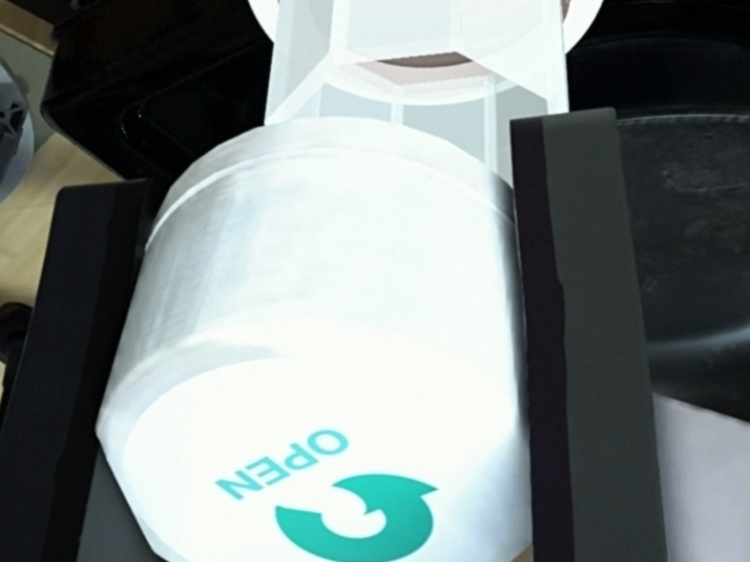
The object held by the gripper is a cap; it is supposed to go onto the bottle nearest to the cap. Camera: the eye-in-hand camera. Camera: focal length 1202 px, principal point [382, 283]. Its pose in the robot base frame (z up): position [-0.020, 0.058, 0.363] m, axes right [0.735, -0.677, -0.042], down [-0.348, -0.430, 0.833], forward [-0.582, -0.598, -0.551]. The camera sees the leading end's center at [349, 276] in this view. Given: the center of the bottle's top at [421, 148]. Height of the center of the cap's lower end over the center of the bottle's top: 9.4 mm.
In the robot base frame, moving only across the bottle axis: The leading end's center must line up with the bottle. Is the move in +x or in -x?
+x
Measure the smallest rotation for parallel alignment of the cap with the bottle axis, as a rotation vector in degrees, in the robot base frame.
[11, -9, 0]
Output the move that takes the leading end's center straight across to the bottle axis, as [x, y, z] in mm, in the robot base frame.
[7.1, -0.2, 0.0]
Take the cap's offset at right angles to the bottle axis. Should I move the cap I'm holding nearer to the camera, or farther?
I should move it nearer.
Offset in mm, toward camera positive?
-4.8 mm
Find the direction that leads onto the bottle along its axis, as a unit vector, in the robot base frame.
[0.00, 0.00, -1.00]
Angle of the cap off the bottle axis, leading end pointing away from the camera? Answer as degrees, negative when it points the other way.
+14
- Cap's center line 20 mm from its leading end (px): [328, 474]
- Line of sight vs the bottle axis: 50 degrees
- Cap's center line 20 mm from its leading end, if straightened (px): [333, 513]
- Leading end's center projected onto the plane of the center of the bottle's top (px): [355, 182]
